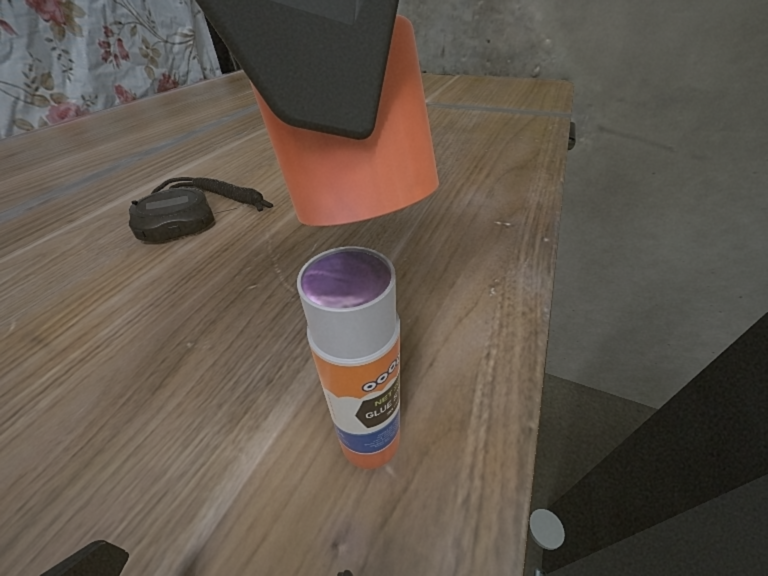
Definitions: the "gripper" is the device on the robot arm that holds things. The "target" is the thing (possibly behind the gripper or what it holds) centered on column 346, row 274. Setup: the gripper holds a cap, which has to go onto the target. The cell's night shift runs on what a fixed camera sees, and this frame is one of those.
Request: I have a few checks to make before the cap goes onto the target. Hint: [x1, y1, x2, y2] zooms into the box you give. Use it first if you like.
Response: [210, 120, 500, 410]
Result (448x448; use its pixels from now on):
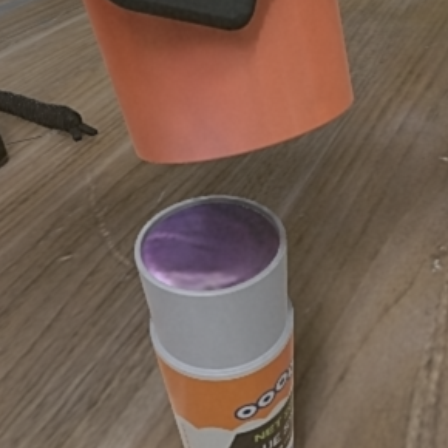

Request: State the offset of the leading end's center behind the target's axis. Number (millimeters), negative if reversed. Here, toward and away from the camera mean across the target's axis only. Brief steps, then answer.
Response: Leading end at [243, 121], target at [210, 239]
Gap along the axis ≈ 23.2 mm
Pushed straight on, it lands at [253, 259]
Its miss has a component of 24.3 px toward the viewer
Scale that way ≈ 4.21 px/mm
Offset = 24.3 / 4.21 = 5.8 mm
Answer: -5.8

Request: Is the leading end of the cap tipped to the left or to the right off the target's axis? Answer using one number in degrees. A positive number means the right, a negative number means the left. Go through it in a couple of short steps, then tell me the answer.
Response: Leading end at [243, 121]
10 mm back along its center line: [221, 35]
If it were straight, that would be at [237, 38]
The difference has a component of 14.8 px to the left
At about 8.94 px/mm, that's 14.8 / 8.94 = 1.7 mm
Its upper end leans asin(1.7 / 10) = 10° that way, so its leading end points to the right
Answer: 10

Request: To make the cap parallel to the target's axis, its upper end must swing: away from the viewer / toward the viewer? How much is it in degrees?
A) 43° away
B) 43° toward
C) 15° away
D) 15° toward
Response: D

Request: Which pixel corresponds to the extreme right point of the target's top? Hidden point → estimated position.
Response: [286, 231]

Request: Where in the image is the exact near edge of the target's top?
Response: [214, 294]

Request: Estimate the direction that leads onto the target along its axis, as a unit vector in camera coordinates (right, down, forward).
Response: [0.03, 0.73, 0.68]

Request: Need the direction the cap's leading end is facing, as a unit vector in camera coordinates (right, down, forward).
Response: [0.23, 0.85, 0.47]
